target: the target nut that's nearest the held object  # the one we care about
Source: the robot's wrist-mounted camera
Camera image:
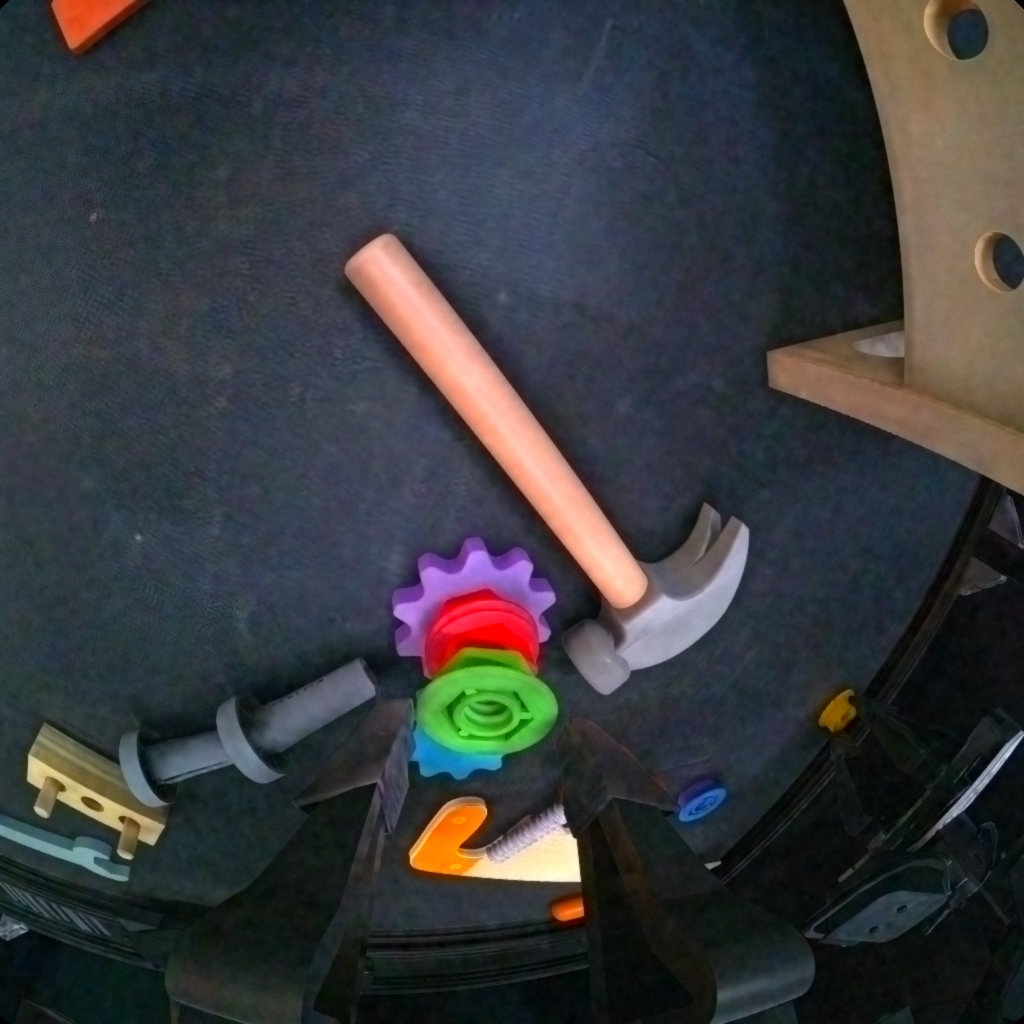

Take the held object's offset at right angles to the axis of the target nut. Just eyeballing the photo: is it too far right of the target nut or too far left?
It's too far left.
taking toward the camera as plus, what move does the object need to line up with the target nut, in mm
-7.4 mm
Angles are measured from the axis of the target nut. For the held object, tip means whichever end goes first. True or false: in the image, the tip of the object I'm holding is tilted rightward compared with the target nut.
True
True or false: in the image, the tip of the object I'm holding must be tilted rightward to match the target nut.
False
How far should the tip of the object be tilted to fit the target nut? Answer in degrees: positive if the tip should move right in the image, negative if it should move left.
-12°
